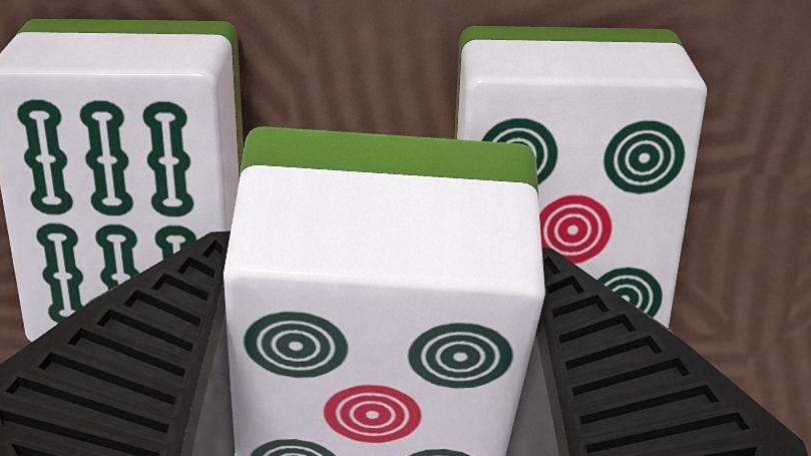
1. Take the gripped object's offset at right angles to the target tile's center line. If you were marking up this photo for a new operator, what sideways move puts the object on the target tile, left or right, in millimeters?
Right, 28.5 mm

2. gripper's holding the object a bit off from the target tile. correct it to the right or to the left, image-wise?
to the right

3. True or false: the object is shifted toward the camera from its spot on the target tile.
True

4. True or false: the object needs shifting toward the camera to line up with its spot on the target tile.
False

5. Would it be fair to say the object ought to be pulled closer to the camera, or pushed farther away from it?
pushed

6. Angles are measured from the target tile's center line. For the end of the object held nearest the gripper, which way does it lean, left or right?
left

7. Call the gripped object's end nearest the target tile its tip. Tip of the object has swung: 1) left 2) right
2

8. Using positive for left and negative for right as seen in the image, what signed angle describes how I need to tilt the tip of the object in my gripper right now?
3.4°

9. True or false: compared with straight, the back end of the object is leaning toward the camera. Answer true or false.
false

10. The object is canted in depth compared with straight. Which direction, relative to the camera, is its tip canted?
Toward the camera

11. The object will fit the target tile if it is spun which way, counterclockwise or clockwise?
counterclockwise

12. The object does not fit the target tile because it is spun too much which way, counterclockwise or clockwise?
clockwise

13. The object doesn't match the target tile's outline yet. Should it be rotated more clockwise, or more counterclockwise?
It should be rotated more counterclockwise.
